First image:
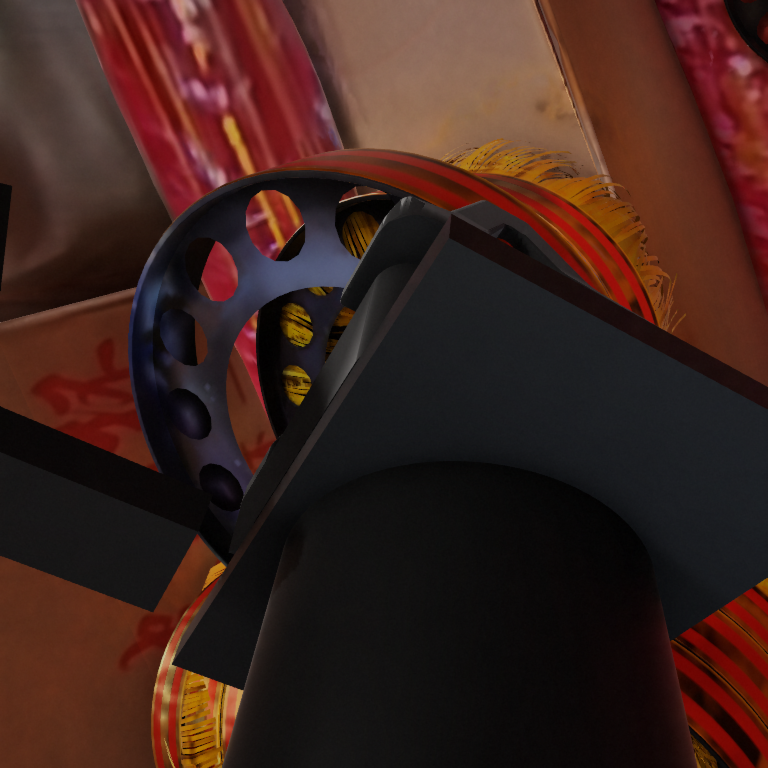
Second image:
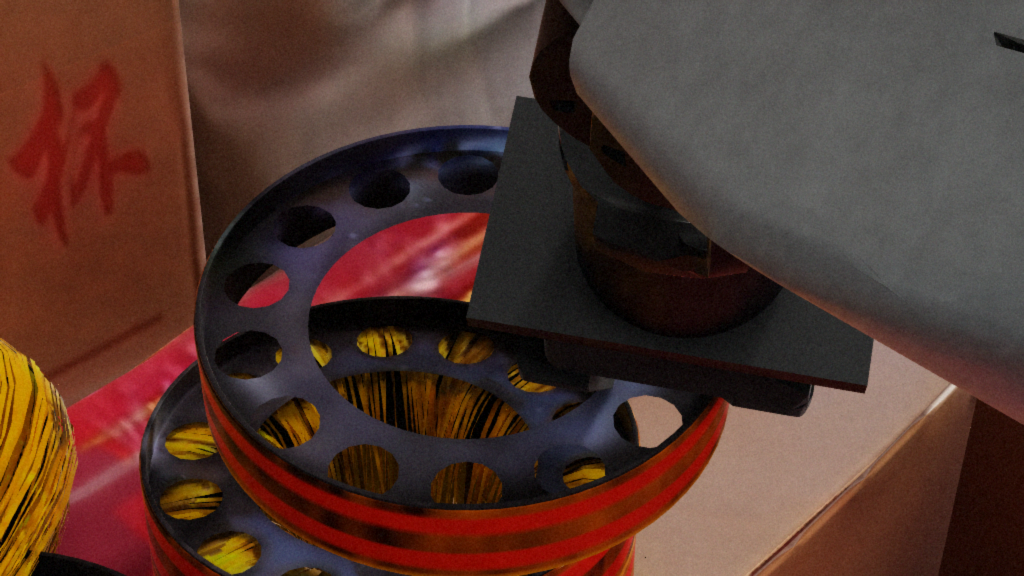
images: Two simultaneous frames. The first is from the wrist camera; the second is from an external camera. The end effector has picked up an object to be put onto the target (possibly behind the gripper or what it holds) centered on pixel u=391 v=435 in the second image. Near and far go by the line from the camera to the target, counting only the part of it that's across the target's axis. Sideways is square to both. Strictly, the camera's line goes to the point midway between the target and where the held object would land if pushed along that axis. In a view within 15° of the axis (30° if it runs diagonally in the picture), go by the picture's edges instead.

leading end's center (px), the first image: [386, 406]
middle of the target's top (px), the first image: [401, 407]
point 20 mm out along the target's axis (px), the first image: [370, 426]
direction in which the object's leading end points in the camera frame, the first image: [0.46, -0.42, 0.78]
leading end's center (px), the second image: [467, 368]
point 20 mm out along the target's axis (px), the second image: [389, 387]
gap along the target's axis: 3.65 cm
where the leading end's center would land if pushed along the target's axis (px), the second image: [468, 457]
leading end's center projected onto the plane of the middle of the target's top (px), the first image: [445, 372]

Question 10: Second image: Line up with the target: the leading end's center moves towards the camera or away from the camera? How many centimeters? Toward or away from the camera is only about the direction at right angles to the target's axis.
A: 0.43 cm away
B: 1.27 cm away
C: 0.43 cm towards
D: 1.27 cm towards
B

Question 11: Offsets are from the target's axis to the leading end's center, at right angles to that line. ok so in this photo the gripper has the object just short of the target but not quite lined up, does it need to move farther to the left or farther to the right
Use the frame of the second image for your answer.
farther to the left

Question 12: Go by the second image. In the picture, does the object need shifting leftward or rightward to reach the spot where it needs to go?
It needs shifting leftward.

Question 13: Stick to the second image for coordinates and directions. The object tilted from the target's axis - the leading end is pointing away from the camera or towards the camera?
away

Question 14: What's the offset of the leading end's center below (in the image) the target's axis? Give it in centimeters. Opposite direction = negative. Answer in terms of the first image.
-0.30

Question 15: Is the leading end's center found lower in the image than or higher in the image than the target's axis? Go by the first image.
higher
